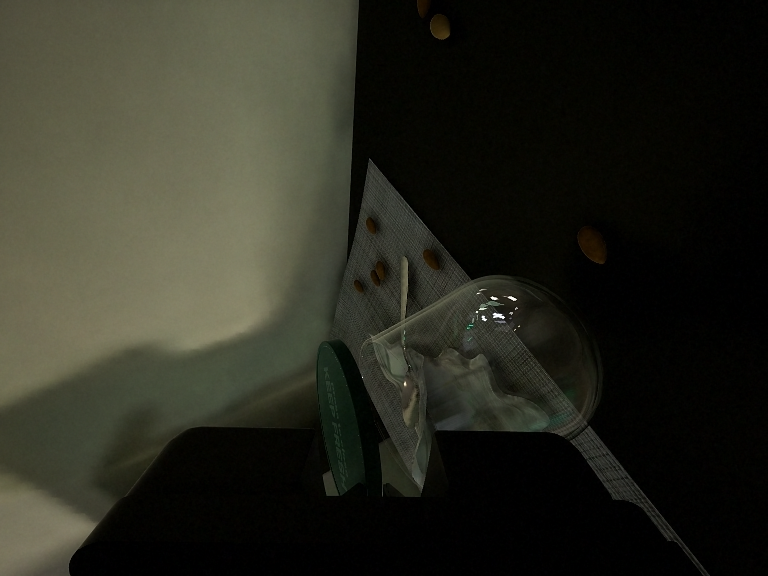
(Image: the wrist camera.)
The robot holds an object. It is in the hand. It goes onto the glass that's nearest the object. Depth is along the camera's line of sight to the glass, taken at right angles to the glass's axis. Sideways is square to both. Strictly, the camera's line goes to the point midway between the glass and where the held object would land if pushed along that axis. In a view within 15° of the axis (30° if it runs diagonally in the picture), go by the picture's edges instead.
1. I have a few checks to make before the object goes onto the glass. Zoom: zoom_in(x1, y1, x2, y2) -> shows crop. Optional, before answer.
zoom_in(240, 240, 560, 560)
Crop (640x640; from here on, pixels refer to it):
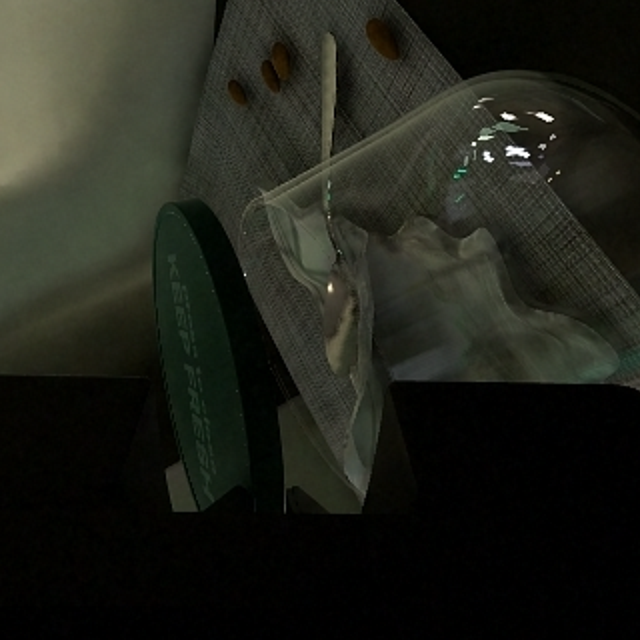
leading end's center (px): [217, 366]
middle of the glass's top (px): [309, 346]
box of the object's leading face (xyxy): [174, 197, 285, 561]
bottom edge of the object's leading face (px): [260, 562]
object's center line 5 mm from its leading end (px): [198, 371]
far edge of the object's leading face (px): [187, 383]
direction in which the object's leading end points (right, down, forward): [0.92, -0.11, 0.39]
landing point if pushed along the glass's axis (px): [263, 343]
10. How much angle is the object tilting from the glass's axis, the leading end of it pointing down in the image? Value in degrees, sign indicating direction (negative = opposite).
+11
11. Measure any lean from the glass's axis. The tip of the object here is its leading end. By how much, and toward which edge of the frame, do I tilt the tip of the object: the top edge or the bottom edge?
11° toward the top edge
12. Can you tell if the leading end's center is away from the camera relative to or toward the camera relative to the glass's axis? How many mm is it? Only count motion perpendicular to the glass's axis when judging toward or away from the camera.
away, 31.0 mm
